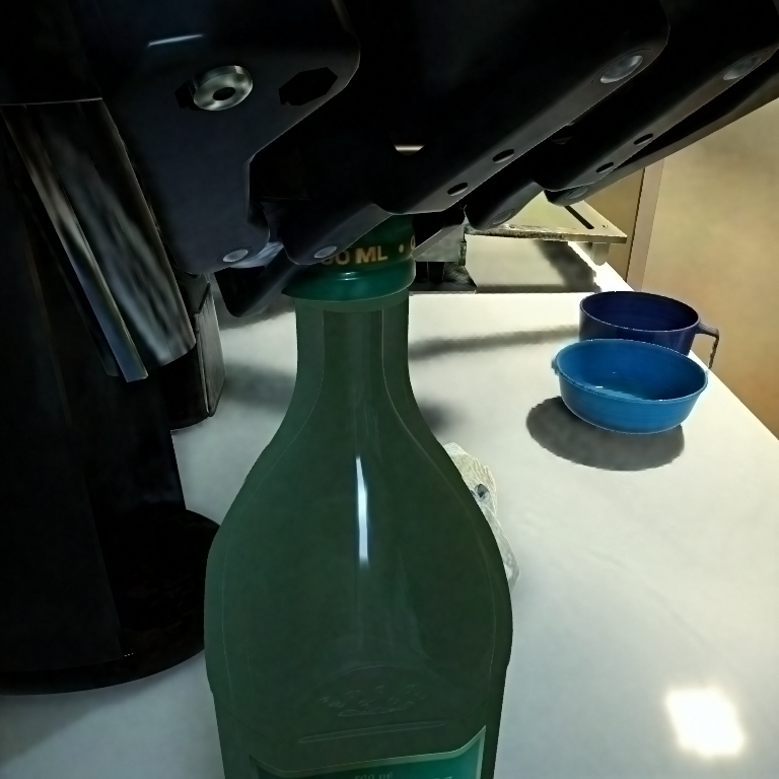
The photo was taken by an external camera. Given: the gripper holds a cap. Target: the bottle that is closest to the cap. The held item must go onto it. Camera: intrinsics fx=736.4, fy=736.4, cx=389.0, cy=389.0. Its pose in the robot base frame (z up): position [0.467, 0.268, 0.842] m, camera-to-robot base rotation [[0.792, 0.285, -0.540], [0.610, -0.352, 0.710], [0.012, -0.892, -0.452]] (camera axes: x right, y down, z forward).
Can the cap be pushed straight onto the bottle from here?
No. Swing the cap's tail end 3.8 degrees closer to the camera, pivoting on its bottom. Shift the cap 1.9 mm right and 2.0 mm farther from the camera. Then push it straight on.
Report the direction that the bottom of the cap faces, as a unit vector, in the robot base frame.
[0.07, -0.03, -1.00]
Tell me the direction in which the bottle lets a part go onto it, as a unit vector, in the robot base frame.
[0.00, 0.00, -1.00]
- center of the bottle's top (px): [352, 292]
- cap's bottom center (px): [343, 283]
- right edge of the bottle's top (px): [409, 291]
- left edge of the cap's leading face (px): [271, 285]
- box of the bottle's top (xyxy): [294, 274, 409, 312]
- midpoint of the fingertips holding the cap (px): [293, 262]
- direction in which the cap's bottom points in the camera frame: [0.02, 0.92, 0.39]
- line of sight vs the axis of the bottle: 70.6 degrees
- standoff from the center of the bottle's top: 2.8 mm
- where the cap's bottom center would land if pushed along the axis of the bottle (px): [343, 295]
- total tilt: 4.2 degrees
